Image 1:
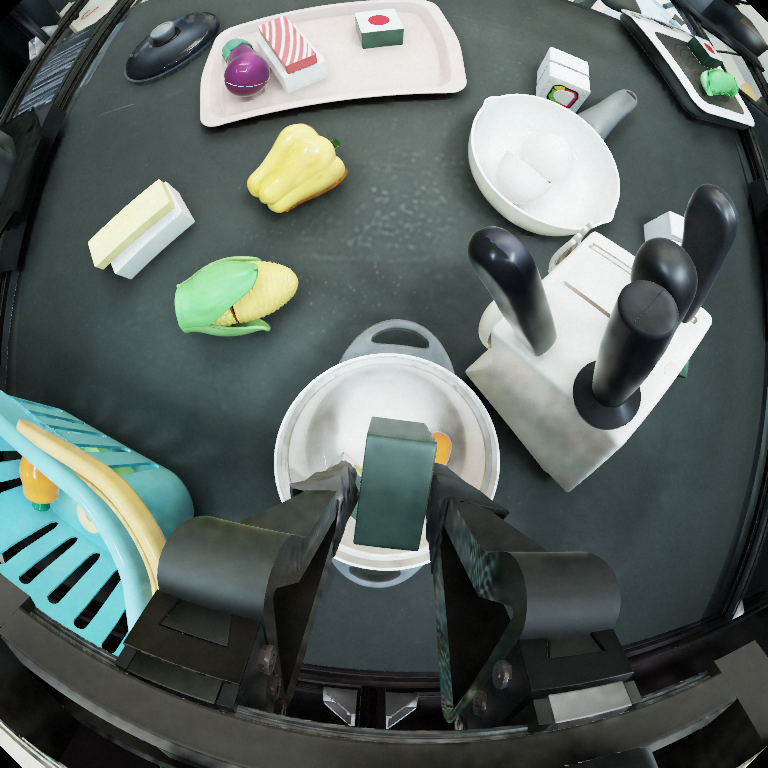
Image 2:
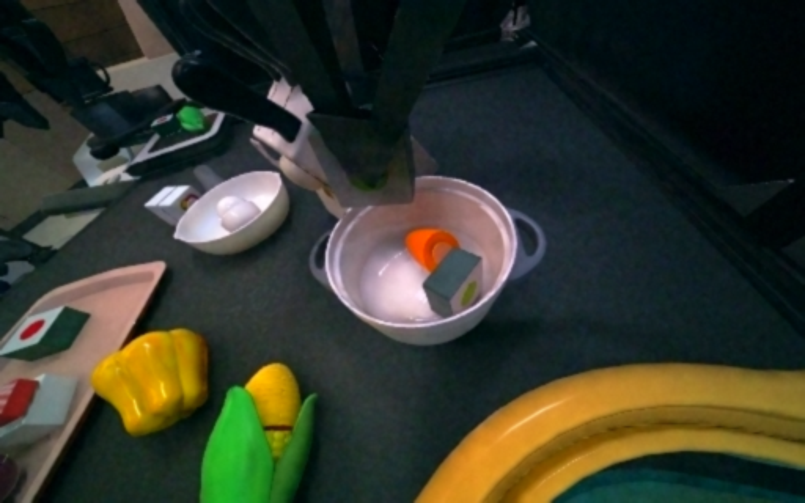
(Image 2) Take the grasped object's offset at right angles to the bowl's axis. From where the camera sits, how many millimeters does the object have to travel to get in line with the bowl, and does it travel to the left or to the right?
12.3 mm, to the right
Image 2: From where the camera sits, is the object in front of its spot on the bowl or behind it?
behind
